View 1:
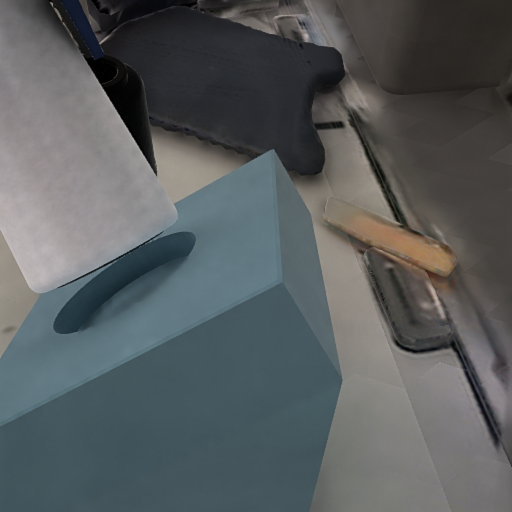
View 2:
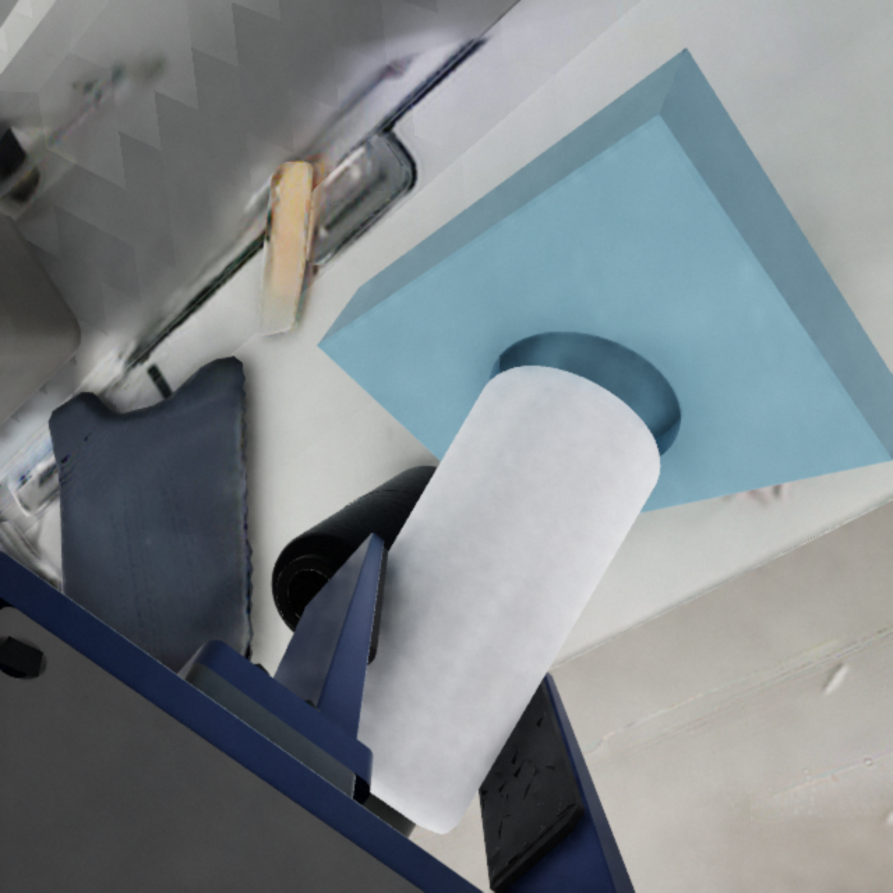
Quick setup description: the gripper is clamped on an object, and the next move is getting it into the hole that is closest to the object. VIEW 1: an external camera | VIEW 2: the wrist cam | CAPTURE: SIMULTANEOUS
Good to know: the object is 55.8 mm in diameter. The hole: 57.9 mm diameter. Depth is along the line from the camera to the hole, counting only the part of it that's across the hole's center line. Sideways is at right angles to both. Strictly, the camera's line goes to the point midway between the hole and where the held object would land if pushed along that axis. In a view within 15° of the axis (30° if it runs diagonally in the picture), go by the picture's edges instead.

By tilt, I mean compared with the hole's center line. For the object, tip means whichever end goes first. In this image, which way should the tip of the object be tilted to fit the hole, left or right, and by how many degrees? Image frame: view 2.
Left, 9 degrees
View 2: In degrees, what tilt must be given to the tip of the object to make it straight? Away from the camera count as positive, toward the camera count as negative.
+8°
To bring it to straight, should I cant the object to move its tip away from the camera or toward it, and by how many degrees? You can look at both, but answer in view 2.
Tip away from the camera, 8°
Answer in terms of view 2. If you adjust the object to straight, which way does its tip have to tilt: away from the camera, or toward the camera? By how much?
Away from the camera, 8 degrees
